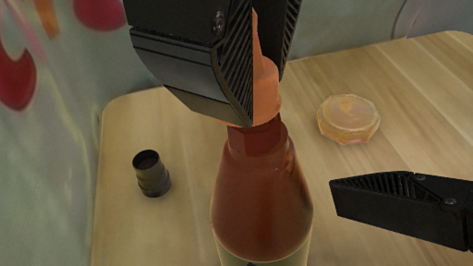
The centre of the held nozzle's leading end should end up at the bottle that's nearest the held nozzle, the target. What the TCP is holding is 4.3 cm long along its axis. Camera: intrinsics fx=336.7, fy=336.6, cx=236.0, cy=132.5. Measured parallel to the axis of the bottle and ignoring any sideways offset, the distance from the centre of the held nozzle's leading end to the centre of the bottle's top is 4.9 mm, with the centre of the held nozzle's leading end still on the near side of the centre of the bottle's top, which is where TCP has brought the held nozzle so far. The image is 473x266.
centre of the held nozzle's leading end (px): (243, 103)
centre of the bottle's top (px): (252, 114)
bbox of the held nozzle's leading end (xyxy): [205, 83, 281, 128]
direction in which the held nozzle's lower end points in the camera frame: [0.03, 0.75, 0.66]
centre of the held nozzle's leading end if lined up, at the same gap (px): (252, 105)
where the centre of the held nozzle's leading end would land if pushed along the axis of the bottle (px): (244, 112)

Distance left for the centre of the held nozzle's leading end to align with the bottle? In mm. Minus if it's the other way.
-3.6

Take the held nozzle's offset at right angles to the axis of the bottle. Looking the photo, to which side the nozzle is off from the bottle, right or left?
Left

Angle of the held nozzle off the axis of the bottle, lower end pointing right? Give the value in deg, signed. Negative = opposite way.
-3

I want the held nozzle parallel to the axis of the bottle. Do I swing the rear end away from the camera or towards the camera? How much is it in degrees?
6° towards
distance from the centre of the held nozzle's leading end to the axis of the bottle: 4.0 mm
